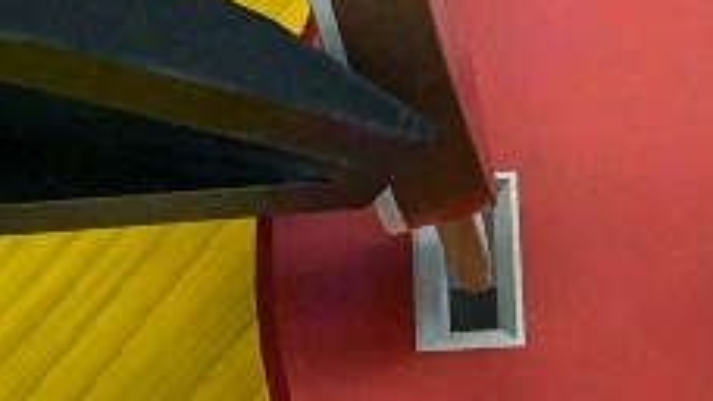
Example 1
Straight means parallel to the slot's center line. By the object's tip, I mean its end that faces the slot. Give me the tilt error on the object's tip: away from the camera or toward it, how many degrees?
Toward the camera, 14°
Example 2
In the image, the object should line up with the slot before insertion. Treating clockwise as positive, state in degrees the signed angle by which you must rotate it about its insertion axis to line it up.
+8°
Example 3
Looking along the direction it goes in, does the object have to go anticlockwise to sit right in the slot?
No
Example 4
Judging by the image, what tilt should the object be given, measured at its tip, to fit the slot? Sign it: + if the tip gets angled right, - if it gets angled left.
-7°
